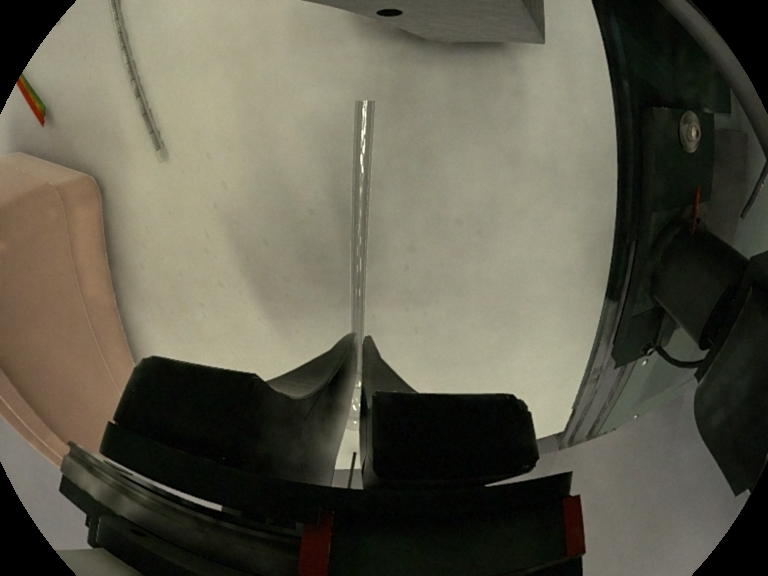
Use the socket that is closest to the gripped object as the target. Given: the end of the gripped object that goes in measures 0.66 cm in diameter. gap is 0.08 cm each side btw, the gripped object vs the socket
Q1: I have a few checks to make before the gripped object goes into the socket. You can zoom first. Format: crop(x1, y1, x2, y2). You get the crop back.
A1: crop(240, 0, 500, 260)
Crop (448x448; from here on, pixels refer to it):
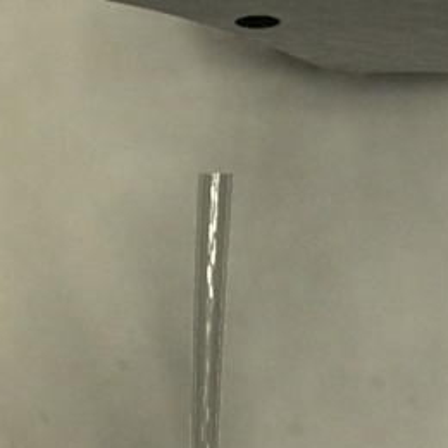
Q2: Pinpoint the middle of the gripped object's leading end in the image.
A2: [215, 173]
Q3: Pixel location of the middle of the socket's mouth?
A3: [257, 22]
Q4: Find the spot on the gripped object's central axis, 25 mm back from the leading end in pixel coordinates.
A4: [209, 299]
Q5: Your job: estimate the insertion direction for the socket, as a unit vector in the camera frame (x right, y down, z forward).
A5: [-0.02, -0.83, -0.56]
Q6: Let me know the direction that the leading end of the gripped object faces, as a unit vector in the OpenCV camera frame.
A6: [0.07, -0.80, -0.60]
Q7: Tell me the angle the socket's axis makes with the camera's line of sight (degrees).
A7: 70 degrees
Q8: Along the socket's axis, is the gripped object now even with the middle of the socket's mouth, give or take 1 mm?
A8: no
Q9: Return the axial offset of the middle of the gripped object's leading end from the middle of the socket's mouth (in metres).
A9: 0.0302 m
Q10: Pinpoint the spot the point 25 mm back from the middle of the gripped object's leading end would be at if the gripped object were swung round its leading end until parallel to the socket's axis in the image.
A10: [220, 300]
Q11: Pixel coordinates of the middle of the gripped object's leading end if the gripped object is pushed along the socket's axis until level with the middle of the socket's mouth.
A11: [211, 25]
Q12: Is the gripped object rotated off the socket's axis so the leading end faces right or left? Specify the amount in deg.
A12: right, 5 degrees
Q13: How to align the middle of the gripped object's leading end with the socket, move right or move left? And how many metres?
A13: right, 0.0081 m
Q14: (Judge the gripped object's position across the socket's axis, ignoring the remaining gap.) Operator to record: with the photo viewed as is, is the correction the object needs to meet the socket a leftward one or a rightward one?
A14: Rightward
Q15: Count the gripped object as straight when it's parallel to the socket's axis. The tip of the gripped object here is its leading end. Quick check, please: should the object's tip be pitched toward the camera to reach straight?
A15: No
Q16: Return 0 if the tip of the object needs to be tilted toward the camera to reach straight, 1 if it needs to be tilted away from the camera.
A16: 1
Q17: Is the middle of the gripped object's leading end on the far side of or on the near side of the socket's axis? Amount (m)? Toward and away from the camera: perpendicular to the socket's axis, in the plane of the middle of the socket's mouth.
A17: far side, 0.0013 m
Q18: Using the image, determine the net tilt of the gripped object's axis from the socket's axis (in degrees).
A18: 6 degrees
